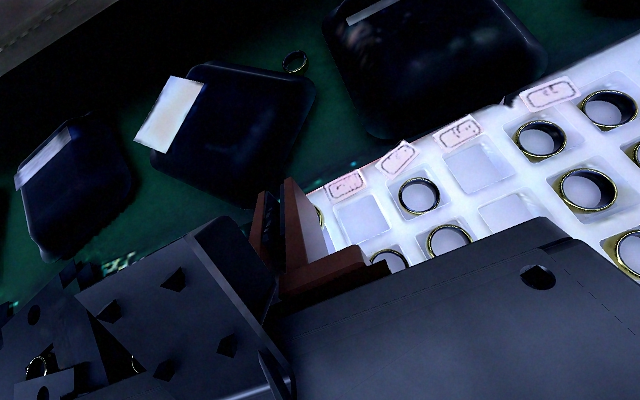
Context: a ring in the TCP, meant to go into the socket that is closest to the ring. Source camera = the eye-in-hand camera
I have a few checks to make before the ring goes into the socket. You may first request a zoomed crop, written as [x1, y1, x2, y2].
[260, 160, 410, 310]
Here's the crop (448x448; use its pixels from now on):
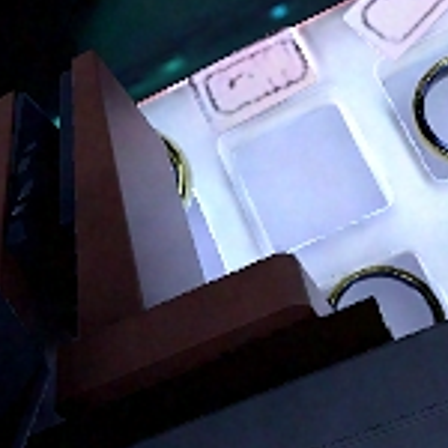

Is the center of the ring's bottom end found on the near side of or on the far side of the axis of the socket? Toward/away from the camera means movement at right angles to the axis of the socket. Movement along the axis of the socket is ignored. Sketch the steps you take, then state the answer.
Leading end at (140, 183), socket at (146, 241)
Gap along the axis ≈ 4.8 mm
Pushed straight in, it lands at (147, 187)
Its miss has a component of 19.3 px to the far side
Scale that way ≈ 4.45 px/mm
Offset = 19.3 / 4.45 = 4.3 mm
Answer: Far side

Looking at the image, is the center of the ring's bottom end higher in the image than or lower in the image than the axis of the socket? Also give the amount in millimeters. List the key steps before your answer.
Leading end at (140, 183), socket at (146, 241)
Gap along the axis ≈ 4.8 mm
Pushed straight in, it lands at (147, 187)
Its miss has a component of 51.1 px toward the top of the picture
Scale that way ≈ 4.78 px/mm
Offset = 51.1 / 4.78 = 10.7 mm
Answer: Higher, 10.7 mm

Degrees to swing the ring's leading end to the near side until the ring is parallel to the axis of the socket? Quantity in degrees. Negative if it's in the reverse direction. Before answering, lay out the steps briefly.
Leading end at (140, 183)
10 mm back along its center line: (123, 183)
If it were straight, that would be at (123, 174)
The difference has a component of 3.1 px to the near side
At about 4.77 px/mm, that's 3.1 / 4.77 = 0.6 mm
Its tail end leans asin(0.6 / 10) = 3° that way, so its leading end points to the far side
Answer: +3
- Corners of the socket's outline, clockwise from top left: (69, 209), (179, 156), (230, 276), (110, 330)
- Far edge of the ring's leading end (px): (90, 164)
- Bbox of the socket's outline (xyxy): [69, 156, 230, 330]
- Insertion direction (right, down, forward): [0.27, 0.25, 0.93]
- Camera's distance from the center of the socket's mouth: 14.9 cm
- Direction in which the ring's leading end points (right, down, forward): [0.27, 0.09, 0.96]
